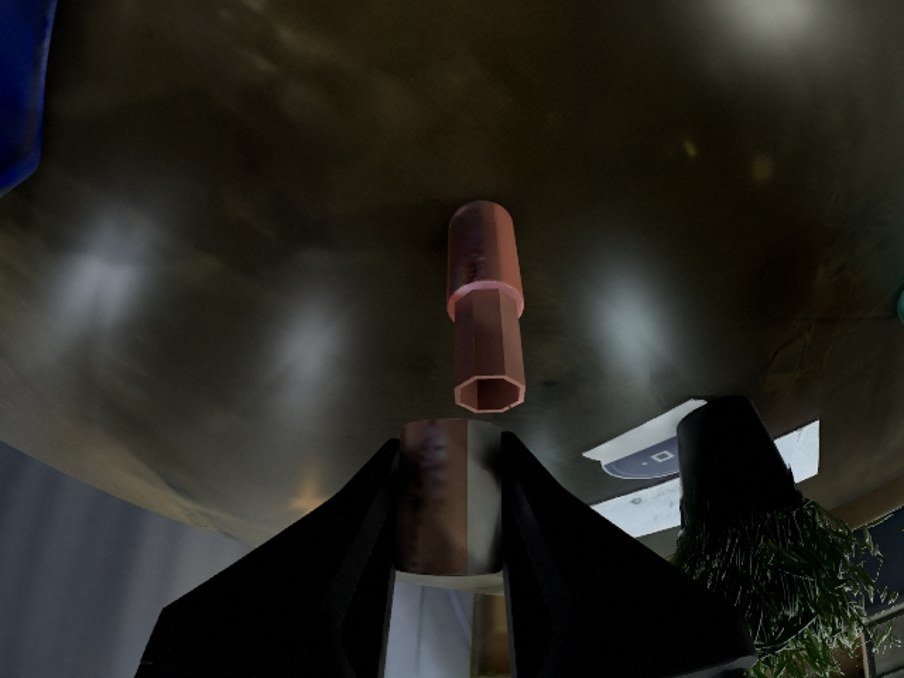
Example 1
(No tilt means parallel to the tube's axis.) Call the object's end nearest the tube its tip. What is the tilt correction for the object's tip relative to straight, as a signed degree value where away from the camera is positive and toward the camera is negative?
+14°
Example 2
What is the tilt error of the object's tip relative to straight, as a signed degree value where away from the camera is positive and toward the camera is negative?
-14°
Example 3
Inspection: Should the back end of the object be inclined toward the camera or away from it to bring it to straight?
The back end should be inclined 14° toward the camera.
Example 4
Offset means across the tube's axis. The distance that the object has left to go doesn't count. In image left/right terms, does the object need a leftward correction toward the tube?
No
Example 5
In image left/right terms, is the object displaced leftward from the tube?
Yes
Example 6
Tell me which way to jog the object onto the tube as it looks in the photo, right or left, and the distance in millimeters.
Right, 10.6 millimeters
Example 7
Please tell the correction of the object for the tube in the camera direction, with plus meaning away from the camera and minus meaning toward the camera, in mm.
+4.2 mm
